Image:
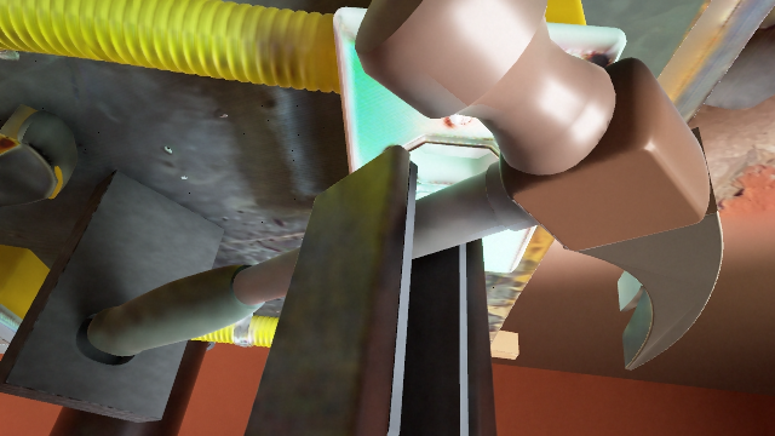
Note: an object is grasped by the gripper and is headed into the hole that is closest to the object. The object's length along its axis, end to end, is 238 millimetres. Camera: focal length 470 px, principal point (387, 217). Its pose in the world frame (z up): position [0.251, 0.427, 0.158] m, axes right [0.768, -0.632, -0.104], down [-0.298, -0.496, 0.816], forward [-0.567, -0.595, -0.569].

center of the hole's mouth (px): (110, 338)
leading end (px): (117, 332)
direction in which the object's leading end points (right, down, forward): [-0.70, 0.27, 0.66]
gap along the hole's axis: 9 mm
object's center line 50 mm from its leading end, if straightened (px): (171, 313)
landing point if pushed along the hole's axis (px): (108, 335)

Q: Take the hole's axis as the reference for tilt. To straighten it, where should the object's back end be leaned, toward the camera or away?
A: It should be leaned away from the camera.

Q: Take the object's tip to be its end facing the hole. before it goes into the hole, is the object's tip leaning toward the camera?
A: no

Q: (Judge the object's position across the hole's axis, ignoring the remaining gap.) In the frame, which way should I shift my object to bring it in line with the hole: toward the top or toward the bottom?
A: bottom

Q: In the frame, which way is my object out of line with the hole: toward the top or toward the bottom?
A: top

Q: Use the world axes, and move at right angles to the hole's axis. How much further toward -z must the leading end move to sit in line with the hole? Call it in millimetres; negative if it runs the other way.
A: -1

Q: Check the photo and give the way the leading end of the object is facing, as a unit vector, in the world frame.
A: [-0.99, -0.08, -0.09]

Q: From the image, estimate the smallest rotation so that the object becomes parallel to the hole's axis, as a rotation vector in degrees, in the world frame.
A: [0, 5, -5]

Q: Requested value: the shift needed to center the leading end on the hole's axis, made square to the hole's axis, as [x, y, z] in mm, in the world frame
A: [0.0, -1.0, 1.1]
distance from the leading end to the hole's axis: 2 mm
